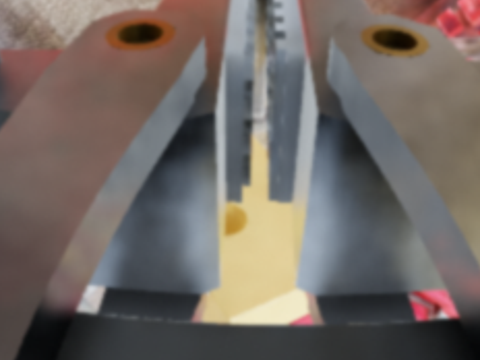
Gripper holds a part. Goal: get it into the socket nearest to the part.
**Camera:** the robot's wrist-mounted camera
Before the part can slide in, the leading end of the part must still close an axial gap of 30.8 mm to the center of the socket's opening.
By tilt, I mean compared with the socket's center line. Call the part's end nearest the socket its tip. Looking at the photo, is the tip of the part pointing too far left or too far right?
It's pointing too far right.
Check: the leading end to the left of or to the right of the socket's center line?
Right
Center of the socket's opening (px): (224, 218)
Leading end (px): (256, 127)
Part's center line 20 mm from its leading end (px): (259, 51)
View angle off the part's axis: 55°
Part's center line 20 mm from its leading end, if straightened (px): (269, 51)
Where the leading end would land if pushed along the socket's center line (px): (241, 220)
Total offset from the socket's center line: 4.8 mm
